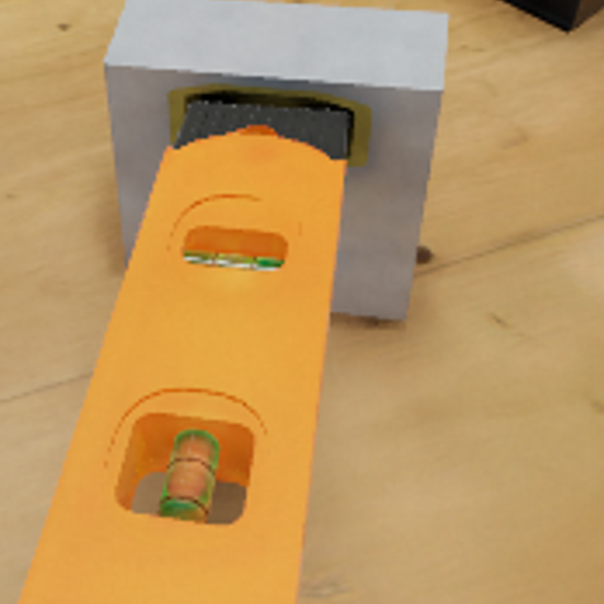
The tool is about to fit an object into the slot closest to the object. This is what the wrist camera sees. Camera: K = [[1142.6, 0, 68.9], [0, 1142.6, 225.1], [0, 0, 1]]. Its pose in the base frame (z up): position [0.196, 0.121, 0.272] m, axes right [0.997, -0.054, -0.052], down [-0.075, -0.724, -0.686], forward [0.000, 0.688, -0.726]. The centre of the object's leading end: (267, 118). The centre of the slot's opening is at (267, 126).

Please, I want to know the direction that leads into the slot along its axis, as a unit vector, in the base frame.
[0.31, 0.95, 0.00]
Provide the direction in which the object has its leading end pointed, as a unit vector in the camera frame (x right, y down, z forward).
[0.25, -0.62, 0.75]
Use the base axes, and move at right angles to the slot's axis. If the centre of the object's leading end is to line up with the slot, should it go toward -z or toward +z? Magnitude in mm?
-z, 6.0 mm
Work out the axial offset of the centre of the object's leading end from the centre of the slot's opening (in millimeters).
3.9 mm
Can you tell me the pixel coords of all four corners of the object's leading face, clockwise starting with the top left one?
(190, 99), (349, 109), (346, 138), (190, 127)
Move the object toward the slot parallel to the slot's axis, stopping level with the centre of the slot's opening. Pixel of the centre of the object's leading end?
(270, 108)
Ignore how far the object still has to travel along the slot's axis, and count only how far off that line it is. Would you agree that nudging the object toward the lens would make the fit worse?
Yes
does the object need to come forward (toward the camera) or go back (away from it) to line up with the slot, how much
back, 6.0 mm
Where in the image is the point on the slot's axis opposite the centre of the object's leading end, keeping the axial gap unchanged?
(265, 136)
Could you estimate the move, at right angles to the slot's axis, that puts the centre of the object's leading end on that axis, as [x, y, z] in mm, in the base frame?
[-0.3, 0.1, -6.0]
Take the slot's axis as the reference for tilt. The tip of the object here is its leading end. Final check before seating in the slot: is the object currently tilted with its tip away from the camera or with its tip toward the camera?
It is tilted with its tip 8° away from the camera.
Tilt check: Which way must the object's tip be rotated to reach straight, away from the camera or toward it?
The tip must be rotated 8° toward the camera.
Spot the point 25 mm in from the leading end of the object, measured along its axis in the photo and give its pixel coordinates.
(255, 176)
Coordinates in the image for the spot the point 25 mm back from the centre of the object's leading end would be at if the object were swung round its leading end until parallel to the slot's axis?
(252, 187)
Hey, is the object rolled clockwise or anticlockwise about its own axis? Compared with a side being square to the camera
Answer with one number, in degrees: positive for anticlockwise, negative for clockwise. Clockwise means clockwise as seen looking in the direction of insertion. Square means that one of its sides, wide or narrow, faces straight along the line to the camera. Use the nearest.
+9
